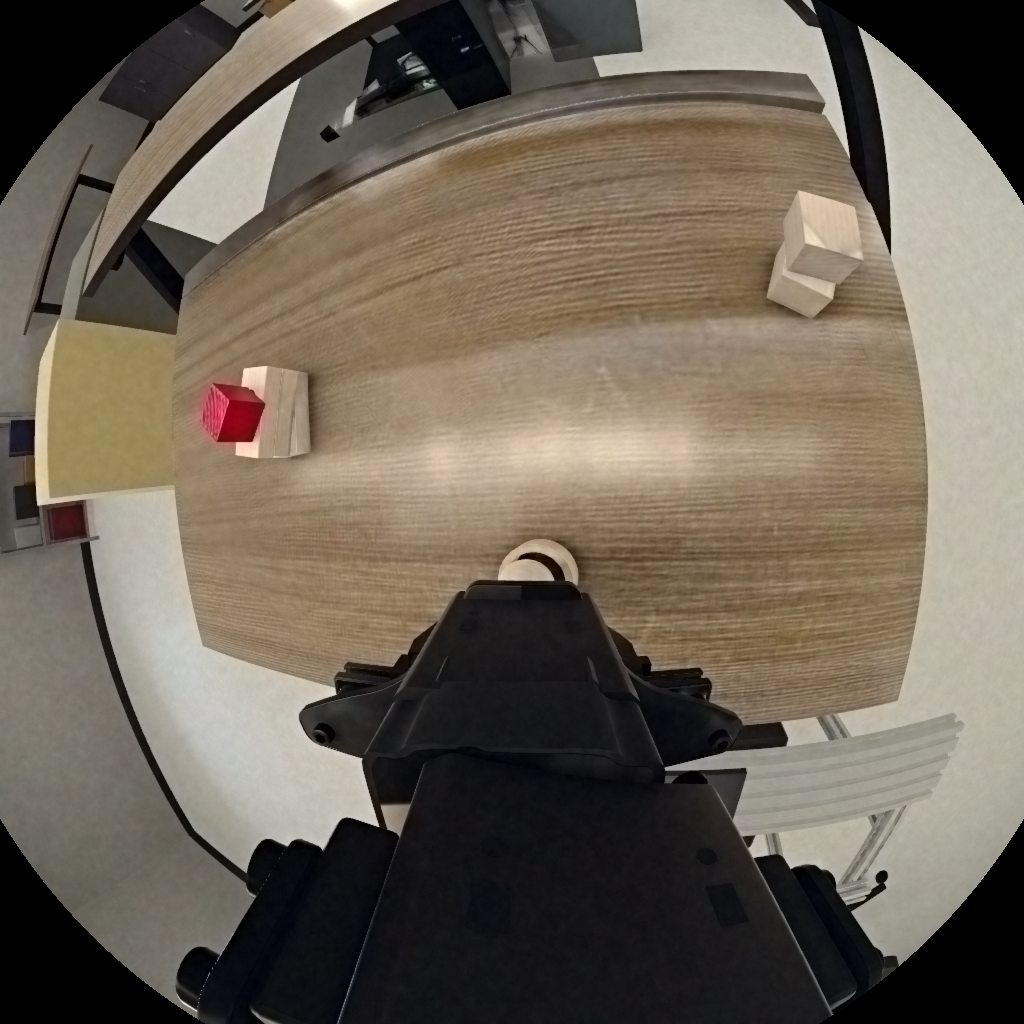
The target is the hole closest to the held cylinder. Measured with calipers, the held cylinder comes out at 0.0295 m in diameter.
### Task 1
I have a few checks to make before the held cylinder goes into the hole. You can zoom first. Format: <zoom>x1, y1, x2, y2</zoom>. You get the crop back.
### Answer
<zoom>450, 510, 590, 650</zoom>
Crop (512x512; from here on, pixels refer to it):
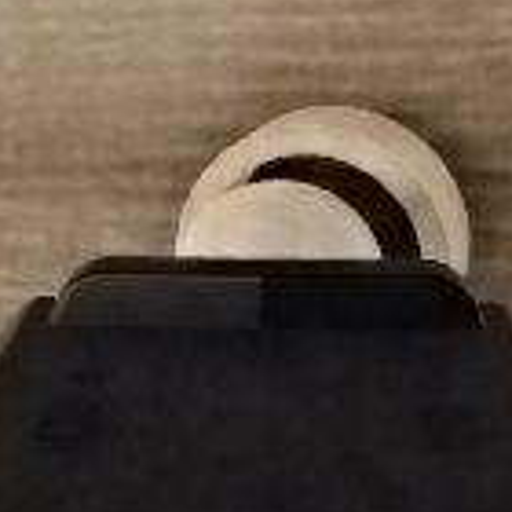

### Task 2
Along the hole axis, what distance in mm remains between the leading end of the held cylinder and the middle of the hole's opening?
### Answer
7.2 mm

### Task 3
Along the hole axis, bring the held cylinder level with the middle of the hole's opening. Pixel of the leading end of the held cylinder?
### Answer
[292, 268]

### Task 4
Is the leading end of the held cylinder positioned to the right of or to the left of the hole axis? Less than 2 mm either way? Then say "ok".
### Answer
left

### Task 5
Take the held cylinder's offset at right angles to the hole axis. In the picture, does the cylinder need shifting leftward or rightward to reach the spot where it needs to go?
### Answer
It needs shifting rightward.

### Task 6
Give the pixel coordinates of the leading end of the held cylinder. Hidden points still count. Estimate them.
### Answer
[278, 282]

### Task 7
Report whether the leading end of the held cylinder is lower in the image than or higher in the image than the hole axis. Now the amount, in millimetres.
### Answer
0.6 mm lower

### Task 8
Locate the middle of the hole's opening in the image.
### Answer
[310, 265]

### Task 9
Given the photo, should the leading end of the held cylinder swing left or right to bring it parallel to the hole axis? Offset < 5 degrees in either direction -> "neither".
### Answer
right

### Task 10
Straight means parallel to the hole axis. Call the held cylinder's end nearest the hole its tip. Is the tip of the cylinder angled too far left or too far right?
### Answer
Too far left
